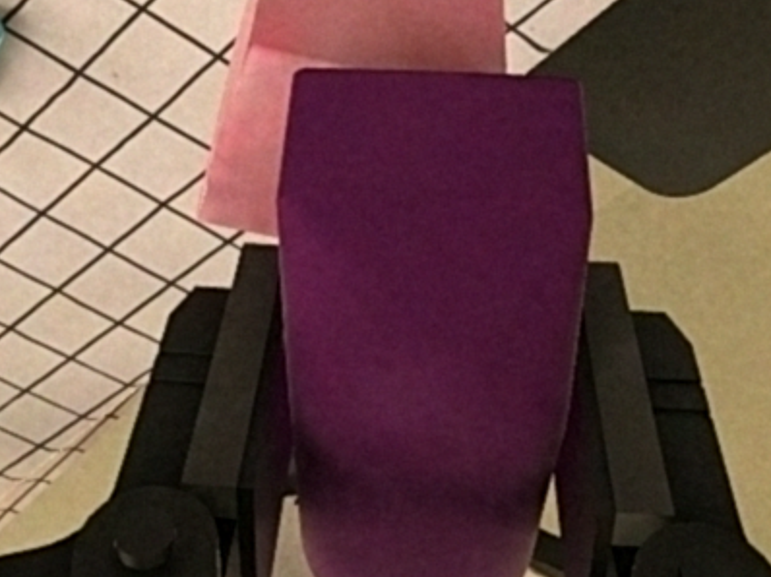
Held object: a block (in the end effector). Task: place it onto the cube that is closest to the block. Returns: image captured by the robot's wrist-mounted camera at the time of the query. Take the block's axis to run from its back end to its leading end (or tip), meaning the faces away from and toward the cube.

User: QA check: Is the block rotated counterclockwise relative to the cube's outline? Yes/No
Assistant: Yes

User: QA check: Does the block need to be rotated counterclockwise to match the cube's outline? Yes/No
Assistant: No

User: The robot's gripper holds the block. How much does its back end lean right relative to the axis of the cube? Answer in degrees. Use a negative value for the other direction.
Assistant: -1

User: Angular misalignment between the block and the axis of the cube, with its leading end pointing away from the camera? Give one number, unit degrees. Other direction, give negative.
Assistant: -4

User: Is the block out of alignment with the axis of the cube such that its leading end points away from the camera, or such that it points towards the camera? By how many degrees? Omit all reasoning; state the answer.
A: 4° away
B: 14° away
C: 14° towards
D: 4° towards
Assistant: D

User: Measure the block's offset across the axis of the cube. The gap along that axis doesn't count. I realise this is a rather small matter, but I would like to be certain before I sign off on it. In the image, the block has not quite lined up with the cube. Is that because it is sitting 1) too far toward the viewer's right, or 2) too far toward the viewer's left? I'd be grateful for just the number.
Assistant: 1

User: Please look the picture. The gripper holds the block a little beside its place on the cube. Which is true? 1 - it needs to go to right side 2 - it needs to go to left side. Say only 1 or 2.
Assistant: 2

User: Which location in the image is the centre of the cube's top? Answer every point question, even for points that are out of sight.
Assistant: (343, 170)

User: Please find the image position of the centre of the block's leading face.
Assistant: (426, 234)

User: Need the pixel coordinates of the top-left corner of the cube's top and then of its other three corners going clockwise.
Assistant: (244, 46), (513, 109), (426, 275), (192, 224)

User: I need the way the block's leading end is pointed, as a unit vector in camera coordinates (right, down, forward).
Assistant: [0.08, -0.70, 0.71]

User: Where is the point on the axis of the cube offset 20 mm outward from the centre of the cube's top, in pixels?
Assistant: (332, 299)

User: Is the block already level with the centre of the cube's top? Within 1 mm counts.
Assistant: No

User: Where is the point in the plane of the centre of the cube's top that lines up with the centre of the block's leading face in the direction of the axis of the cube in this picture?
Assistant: (427, 175)

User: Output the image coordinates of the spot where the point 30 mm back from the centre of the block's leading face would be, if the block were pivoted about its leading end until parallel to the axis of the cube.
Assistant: (422, 462)
